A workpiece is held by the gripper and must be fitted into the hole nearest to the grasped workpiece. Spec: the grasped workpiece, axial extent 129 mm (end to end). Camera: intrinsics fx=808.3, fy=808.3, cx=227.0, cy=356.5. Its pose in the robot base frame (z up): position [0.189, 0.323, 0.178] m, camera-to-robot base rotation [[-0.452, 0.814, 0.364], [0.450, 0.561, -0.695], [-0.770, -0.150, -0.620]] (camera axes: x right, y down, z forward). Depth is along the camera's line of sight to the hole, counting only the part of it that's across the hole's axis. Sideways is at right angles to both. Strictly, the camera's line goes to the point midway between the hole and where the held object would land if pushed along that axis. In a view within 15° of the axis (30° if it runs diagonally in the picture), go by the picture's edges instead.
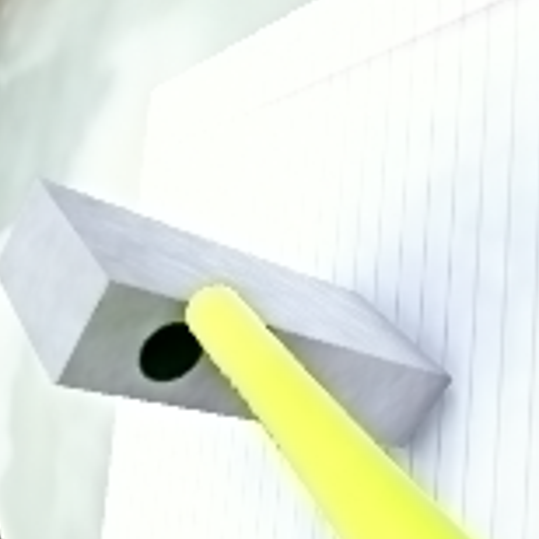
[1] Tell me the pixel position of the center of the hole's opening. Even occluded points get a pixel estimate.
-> (171, 352)
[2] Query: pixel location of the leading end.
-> (210, 308)
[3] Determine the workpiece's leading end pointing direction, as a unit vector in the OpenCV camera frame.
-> [-0.37, -0.48, 0.79]
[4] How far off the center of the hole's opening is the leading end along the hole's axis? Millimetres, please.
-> 7.1 mm
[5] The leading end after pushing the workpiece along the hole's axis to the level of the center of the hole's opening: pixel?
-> (194, 289)
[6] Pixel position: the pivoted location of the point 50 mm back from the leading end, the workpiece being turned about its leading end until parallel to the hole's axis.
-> (360, 486)
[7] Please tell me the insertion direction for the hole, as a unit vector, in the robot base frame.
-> [0.00, -1.00, 0.00]
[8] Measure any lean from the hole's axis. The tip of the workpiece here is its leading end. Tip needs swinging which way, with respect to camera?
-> Toward the camera.
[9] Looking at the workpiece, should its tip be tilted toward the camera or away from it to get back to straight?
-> toward
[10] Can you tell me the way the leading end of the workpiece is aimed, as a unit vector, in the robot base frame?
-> [0.06, -0.99, -0.13]
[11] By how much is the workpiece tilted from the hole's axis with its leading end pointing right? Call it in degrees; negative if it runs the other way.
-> 1
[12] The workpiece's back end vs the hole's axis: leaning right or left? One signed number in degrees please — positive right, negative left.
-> -1
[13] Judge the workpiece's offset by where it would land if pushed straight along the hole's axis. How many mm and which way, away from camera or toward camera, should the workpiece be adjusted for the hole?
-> 9.7 mm away from the camera.
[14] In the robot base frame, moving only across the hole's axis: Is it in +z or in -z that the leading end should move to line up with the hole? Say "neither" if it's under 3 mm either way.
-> neither
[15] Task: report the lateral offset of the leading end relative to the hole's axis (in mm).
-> 14.9 mm
